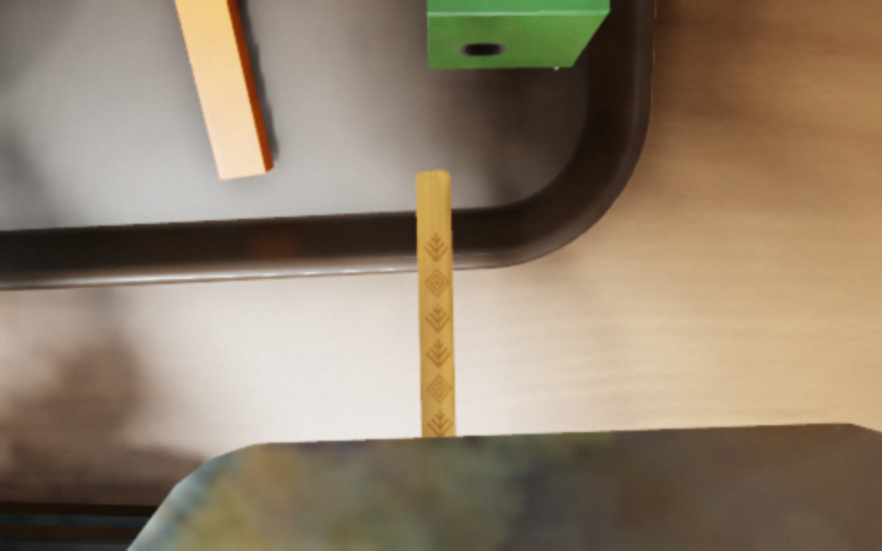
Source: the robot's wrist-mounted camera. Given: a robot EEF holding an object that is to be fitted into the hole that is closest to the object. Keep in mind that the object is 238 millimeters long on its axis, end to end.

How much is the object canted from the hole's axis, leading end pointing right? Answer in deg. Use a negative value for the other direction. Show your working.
Leading end at [432, 171]
30 mm back along its center line: [436, 321]
If it were straight, that would be at [435, 320]
The difference has a component of 1.3 px right
At about 4.97 px/mm, that's 1.3 / 4.97 = 0.3 mm
Its back end leans asin(0.3 / 30) = 1° that way, so its leading end points left
Answer: -1
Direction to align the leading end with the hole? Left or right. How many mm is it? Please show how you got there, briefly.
Leading end at [432, 171], hole at [482, 49]
Gap along the axis ≈ 27.4 mm
Pushed straight in, it lands at [431, 34]
Its miss has a component of 51.5 px left
Scale that way ≈ 4.82 px/mm
Offset = 51.5 / 4.82 = 10.7 mm
Answer: right, 10.7 mm
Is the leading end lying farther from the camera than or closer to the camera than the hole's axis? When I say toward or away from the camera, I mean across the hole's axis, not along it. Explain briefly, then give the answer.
Leading end at [432, 171], hole at [482, 49]
Gap along the axis ≈ 27.4 mm
Pushed straight in, it lands at [431, 34]
Its miss has a component of 16.5 px closer to the camera
Scale that way ≈ 1.53 px/mm
Offset = 16.5 / 1.53 = 10.8 mm
Answer: closer
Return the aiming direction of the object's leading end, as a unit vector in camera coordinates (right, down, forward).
[-0.02, -1.00, 0.00]
